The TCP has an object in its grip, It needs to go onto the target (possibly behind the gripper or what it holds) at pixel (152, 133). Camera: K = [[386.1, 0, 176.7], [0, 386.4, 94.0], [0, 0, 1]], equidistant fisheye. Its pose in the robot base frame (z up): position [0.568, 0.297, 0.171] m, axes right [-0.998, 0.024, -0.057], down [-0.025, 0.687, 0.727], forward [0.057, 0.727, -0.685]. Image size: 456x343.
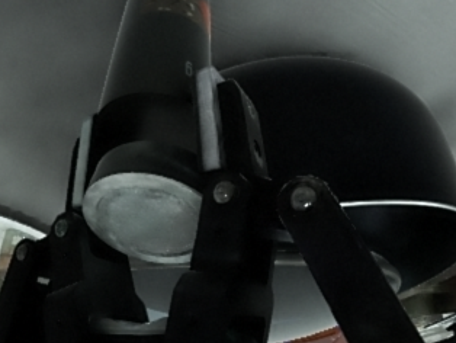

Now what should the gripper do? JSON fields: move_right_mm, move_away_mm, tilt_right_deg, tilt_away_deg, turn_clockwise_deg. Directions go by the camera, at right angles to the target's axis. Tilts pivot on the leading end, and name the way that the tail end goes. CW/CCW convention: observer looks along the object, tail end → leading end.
{"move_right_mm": -4.4, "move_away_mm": 2.8, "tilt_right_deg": 8, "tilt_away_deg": 11, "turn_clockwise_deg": 0}

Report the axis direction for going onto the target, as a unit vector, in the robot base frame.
[0.00, 0.00, -1.00]

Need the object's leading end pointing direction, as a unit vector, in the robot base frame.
[-0.11, 0.21, -0.97]

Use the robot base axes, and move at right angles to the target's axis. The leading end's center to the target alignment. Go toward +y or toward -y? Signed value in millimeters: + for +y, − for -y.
2.2
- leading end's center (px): x=159, y=192
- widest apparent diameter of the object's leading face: 134 px
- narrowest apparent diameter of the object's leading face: 86 px
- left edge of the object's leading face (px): x=94, y=177
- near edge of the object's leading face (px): x=168, y=143
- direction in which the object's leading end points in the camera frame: [0.17, -0.56, 0.81]
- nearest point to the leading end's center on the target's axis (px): x=144, y=194
